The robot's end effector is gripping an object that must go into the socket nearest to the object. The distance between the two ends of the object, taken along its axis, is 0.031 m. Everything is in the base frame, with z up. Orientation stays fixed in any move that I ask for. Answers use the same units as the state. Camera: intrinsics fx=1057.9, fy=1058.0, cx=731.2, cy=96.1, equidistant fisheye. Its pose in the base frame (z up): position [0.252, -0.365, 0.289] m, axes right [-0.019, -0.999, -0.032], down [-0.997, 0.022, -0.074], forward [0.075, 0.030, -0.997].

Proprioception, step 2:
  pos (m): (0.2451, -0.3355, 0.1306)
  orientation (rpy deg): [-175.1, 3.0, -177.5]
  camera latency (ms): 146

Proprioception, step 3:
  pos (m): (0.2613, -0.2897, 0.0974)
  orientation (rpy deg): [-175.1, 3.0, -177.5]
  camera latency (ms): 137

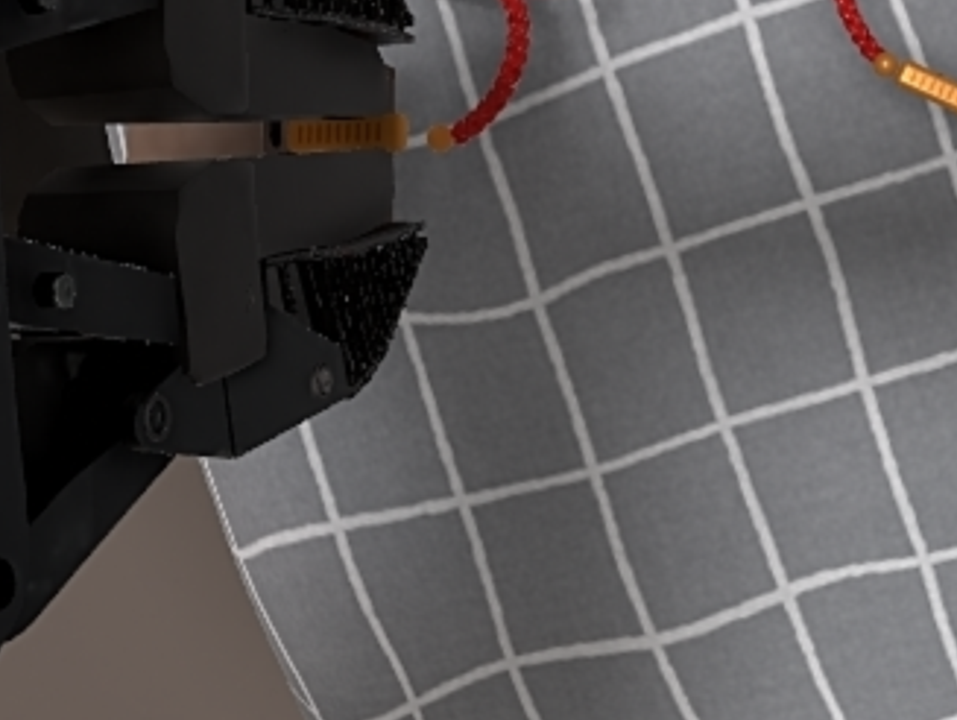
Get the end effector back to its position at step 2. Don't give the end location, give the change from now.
(-0.0162, -0.0458, 0.0332)
